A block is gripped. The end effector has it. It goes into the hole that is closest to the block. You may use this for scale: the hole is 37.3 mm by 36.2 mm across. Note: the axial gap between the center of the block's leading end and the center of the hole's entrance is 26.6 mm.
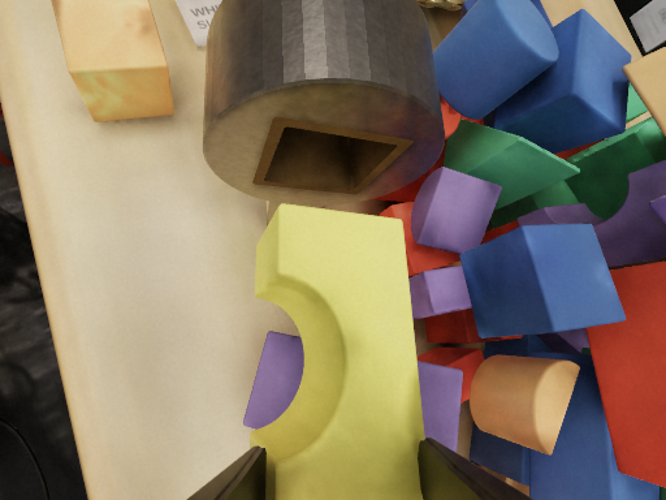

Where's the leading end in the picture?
(323,232)
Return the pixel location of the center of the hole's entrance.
(325,164)
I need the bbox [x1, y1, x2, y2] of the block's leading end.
[255, 200, 404, 252]
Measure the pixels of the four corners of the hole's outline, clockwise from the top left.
(284,126), (398,145), (352,190), (263,181)
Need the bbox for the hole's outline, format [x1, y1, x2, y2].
[263, 126, 398, 190]
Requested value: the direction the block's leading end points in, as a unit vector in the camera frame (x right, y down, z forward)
[-0.04, -0.95, 0.30]
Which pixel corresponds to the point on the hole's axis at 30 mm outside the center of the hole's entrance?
(330,247)
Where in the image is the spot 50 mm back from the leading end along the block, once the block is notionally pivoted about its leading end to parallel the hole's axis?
(332,403)
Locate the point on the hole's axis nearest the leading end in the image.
(329,237)
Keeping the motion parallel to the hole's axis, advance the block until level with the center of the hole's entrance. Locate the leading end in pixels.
(319,155)
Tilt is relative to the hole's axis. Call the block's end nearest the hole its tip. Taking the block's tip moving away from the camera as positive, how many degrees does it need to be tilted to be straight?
-4°
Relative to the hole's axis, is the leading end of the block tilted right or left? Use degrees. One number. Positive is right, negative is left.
+1
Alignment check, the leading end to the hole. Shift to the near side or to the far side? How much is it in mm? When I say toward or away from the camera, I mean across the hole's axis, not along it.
far side, 6.3 mm
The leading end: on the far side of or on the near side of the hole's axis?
near side
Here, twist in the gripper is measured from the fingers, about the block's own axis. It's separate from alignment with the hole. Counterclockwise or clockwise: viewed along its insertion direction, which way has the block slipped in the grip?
It has slipped clockwise in the grip.
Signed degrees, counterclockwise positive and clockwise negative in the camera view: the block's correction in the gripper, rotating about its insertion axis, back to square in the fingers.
22°
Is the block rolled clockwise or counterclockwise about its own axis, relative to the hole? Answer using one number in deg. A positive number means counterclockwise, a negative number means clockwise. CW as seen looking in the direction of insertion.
-1
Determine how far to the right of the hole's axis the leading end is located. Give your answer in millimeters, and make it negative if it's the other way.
-1.8
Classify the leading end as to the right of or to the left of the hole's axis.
left
